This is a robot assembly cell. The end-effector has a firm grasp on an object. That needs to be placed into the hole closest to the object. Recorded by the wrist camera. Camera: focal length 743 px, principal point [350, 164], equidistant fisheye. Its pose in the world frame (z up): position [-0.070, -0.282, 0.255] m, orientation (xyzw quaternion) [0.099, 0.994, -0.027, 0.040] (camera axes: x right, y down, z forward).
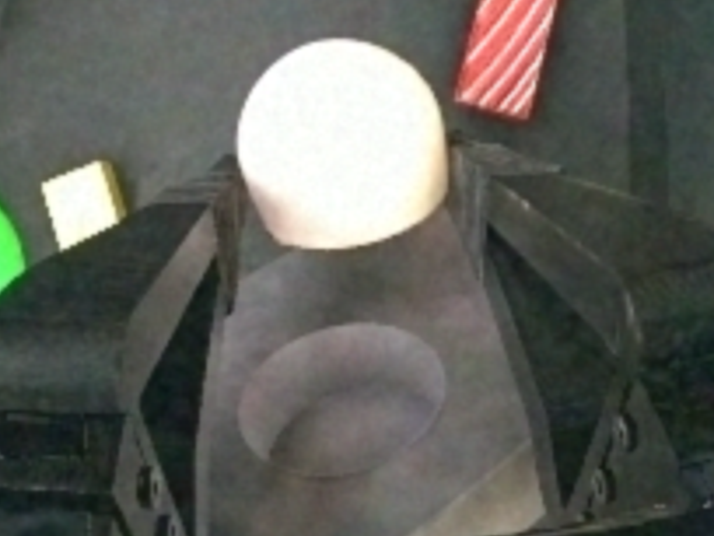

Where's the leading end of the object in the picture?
[355, 200]

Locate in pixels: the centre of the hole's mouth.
[340, 392]

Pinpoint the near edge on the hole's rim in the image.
[357, 471]

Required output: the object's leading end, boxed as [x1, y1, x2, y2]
[264, 156, 448, 254]

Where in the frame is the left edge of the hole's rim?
[237, 418]

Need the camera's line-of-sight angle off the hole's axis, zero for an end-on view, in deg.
46.4

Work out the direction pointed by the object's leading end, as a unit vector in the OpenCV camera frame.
[0.21, 0.88, 0.43]

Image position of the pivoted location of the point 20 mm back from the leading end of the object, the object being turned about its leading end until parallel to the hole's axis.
[332, 107]

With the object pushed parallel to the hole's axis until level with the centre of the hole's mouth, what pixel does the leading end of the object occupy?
[382, 313]

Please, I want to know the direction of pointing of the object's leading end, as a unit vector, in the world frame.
[0.00, 0.87, -0.48]

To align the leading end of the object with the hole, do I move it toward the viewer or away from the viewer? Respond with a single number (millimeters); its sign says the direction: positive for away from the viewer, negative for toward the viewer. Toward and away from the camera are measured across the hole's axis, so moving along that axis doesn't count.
-20.5

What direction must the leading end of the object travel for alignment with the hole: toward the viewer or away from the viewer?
toward

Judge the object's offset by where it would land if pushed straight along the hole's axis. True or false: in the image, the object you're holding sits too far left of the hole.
False

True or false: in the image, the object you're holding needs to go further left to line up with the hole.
True

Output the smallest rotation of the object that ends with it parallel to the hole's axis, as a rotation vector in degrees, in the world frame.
[-1, 0, 0]

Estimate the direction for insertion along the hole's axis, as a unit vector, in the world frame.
[0.00, 0.86, -0.51]
